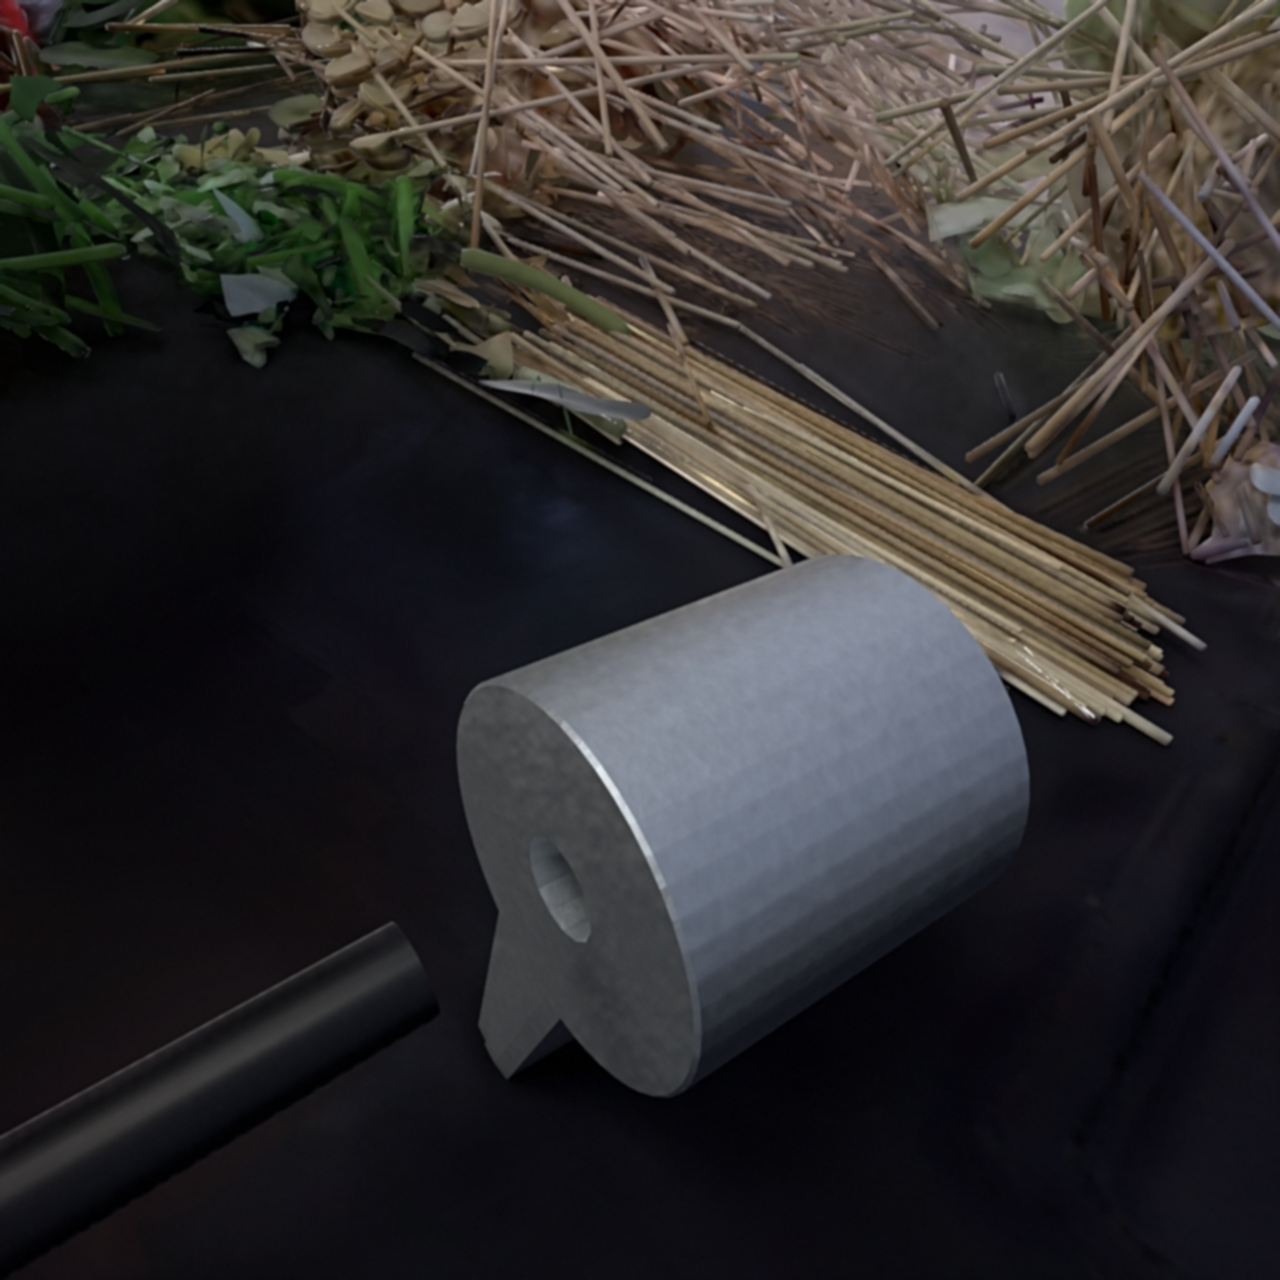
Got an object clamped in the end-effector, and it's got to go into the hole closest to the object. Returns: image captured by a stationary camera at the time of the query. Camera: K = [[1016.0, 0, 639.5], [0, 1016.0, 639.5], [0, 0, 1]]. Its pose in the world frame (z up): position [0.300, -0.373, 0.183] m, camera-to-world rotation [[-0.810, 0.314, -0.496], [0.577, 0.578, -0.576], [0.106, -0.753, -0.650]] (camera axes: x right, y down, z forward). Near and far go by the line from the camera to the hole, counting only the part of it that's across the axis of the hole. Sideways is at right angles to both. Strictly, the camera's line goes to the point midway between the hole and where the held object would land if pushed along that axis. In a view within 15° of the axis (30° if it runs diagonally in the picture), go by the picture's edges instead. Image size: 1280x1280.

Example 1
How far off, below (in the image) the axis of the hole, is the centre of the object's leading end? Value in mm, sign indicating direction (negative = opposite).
0.6

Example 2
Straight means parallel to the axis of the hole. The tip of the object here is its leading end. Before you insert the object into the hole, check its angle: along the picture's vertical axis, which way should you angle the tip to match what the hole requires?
Down

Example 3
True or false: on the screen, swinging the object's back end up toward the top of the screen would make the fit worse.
False

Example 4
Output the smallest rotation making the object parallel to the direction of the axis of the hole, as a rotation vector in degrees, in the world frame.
[0, -5, 0]

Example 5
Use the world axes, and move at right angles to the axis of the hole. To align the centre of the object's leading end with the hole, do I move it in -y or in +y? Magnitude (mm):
-y, 0.7 mm

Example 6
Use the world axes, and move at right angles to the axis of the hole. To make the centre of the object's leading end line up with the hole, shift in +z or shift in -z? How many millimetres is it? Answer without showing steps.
0.0 mm

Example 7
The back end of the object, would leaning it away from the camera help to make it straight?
No
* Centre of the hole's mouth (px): (559, 889)
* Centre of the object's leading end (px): (415, 968)
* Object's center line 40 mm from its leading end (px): (55, 1174)
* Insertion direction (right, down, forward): [0.81, -0.31, 0.50]
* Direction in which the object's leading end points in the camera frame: [0.81, -0.38, 0.44]
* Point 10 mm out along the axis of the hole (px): (490, 924)
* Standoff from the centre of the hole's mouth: 20.4 mm
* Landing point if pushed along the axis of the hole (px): (561, 893)
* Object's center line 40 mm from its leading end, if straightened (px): (44, 1160)
